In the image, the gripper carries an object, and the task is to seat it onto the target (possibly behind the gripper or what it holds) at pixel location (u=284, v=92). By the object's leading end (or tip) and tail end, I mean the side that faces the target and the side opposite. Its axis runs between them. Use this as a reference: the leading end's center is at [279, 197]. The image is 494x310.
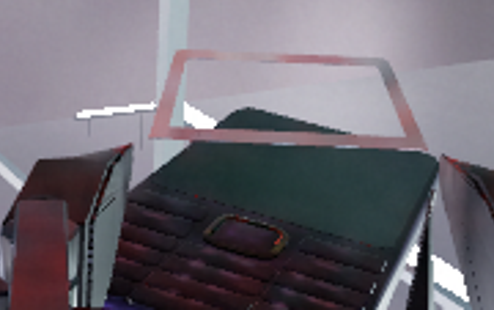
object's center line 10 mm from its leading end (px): [270, 245]
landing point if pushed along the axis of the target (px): [283, 92]
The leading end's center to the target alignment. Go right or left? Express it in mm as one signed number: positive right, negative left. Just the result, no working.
0.2
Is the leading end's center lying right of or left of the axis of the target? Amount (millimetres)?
left, 0.2 mm
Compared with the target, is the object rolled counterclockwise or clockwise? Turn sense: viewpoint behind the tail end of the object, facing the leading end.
counterclockwise
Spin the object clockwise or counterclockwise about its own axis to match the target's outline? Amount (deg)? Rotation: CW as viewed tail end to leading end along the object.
clockwise, 15°
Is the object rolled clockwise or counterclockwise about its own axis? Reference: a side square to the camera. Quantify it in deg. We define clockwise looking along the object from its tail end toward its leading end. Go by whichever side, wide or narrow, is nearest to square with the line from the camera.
counterclockwise, 11°
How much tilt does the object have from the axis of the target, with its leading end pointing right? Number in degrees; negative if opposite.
8
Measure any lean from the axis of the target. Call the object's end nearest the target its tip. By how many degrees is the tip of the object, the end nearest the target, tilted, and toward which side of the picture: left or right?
8° to the right
